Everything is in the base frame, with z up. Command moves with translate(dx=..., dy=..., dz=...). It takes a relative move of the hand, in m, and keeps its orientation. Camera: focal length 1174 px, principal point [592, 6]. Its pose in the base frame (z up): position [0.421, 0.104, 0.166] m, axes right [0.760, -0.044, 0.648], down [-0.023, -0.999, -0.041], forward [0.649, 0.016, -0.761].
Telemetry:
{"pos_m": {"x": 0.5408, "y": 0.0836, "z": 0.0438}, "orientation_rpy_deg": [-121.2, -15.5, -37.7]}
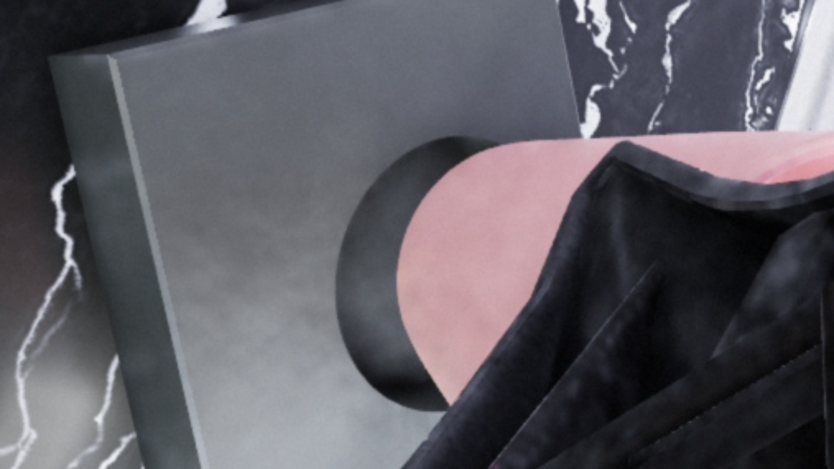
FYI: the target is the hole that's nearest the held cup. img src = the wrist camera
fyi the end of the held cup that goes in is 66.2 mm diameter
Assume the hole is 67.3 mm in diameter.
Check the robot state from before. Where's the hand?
{"x": 0.5408, "y": 0.0836, "z": 0.0438}
